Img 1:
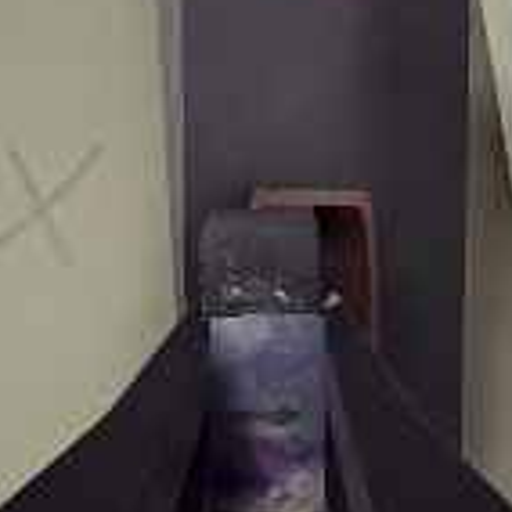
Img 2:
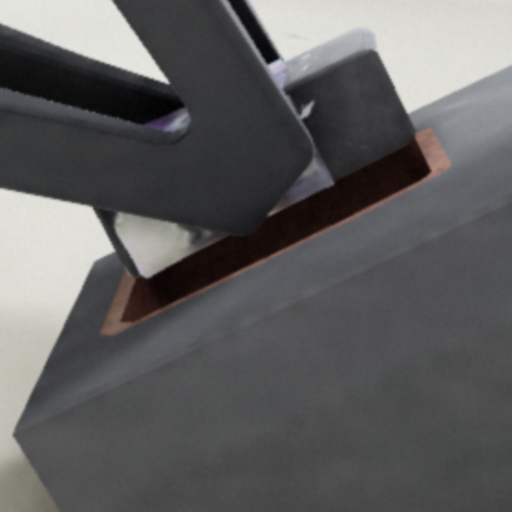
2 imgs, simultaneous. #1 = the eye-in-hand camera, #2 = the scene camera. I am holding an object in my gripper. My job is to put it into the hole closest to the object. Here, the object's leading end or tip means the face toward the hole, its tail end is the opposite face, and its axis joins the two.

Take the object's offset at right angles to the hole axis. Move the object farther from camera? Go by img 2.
No
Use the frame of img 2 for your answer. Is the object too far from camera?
Yes
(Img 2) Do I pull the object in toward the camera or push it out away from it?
Pull it in toward the camera, 6.5 mm.
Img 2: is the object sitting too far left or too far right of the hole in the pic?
too far right
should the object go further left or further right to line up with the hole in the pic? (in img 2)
further left
